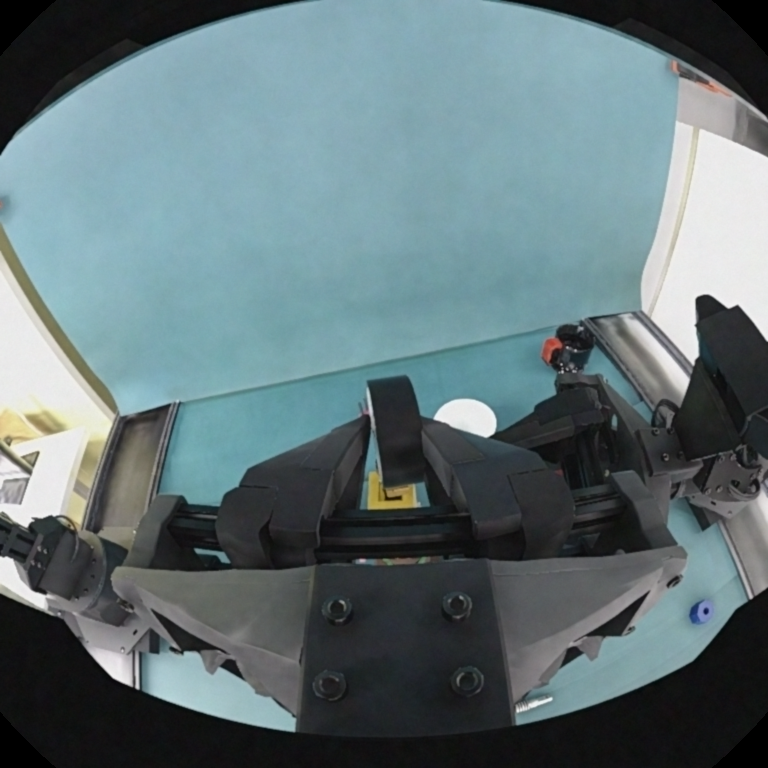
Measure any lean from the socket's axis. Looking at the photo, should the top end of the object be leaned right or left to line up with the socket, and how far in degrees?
Left, 5°

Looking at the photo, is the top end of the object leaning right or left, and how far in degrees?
Right, 5°

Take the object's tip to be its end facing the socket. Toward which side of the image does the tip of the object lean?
Left

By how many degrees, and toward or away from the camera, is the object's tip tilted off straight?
4 degrees, toward the camera.

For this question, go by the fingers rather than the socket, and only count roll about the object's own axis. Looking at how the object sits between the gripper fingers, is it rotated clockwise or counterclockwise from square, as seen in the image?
Counterclockwise

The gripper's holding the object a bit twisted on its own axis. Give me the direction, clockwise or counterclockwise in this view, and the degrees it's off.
Counterclockwise, 9°

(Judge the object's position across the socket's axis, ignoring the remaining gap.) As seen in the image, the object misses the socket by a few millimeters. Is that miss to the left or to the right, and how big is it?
To the right, 3.4 mm

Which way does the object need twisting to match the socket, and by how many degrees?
Clockwise, 11°

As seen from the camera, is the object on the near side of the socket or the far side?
near

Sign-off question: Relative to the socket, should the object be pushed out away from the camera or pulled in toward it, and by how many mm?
Out away from the camera, 2.3 mm

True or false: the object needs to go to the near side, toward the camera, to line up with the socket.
False
